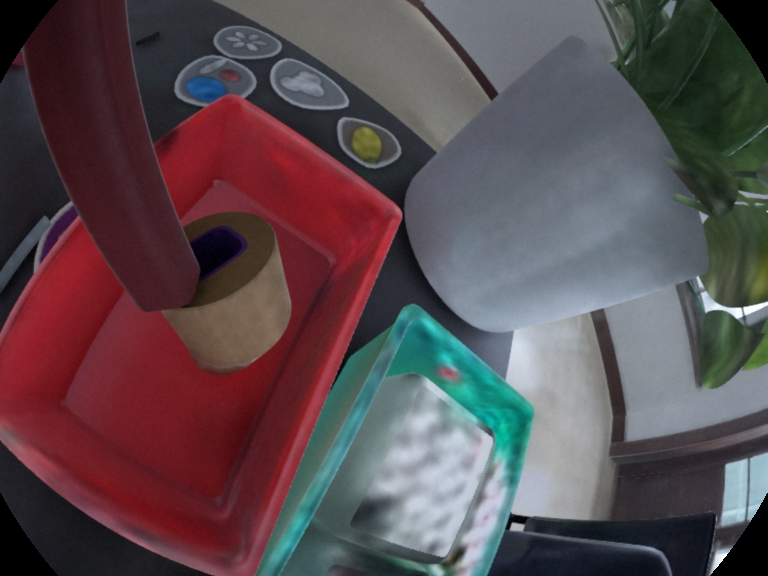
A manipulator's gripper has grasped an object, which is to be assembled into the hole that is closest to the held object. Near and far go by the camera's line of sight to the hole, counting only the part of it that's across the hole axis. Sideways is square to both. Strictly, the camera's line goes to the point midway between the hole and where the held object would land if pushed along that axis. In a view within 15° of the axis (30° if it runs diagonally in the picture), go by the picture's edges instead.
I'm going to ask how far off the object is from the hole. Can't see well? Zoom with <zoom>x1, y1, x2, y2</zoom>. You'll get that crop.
<zoom>50, 30, 430, 410</zoom>
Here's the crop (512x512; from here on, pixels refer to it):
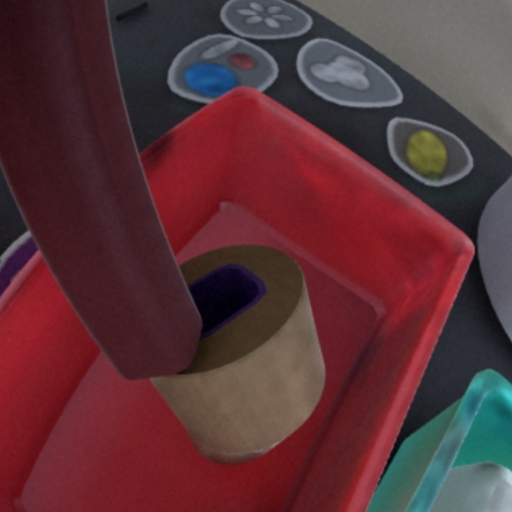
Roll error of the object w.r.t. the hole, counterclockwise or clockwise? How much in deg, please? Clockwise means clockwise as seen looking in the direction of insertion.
clockwise, 40°
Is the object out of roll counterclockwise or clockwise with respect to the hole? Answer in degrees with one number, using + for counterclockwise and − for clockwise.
-40
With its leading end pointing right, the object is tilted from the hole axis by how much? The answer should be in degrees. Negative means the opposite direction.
+1
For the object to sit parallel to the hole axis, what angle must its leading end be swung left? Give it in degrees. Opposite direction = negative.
+1
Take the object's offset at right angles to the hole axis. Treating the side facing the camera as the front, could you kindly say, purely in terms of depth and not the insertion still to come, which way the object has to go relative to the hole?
Toward the back
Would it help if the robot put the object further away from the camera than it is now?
Yes
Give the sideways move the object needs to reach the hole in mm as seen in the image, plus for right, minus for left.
+13.0 mm
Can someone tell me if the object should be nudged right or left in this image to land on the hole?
It should be nudged right.
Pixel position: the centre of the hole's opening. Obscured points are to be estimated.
[212, 299]
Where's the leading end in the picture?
[160, 345]
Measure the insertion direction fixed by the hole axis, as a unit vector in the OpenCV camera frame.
[-0.07, 0.67, 0.74]
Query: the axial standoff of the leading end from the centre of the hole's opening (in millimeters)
0.7 mm
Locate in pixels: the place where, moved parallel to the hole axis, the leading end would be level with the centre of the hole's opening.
[161, 348]
